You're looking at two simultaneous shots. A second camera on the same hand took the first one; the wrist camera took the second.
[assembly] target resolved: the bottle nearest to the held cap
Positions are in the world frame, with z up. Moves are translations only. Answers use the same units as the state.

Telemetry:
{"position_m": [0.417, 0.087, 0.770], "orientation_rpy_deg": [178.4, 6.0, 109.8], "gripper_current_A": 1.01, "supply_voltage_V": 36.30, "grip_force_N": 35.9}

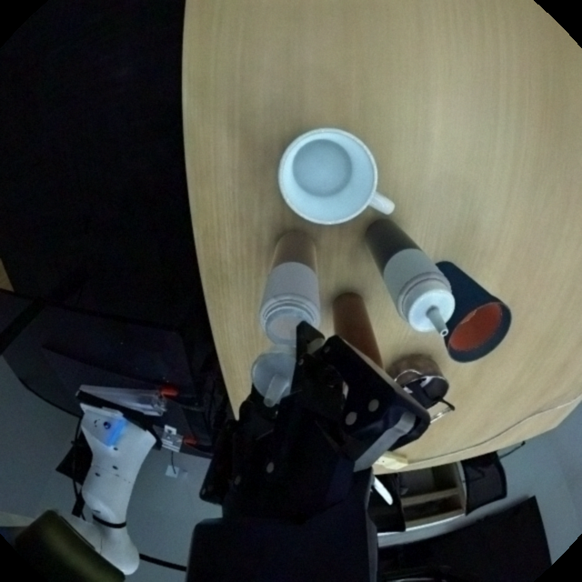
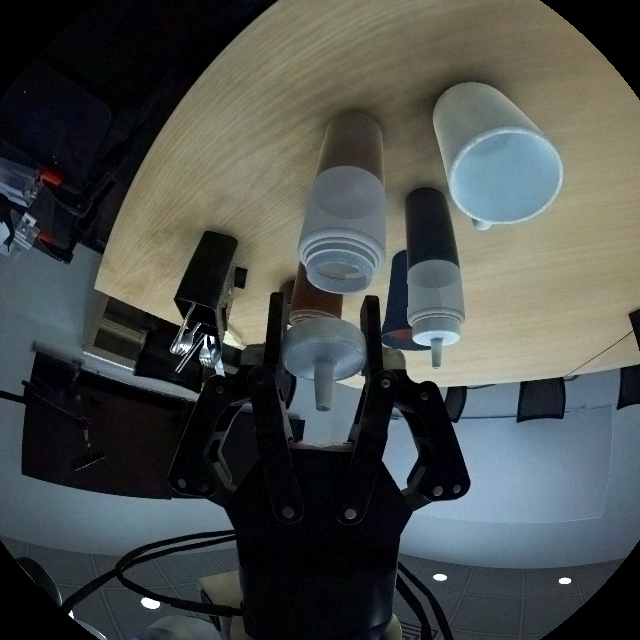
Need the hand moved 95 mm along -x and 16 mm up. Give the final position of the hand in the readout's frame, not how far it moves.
[0.322, 0.087, 0.786]

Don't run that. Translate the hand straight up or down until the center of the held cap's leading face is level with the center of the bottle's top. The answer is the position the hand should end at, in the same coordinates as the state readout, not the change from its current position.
[0.417, 0.087, 0.735]
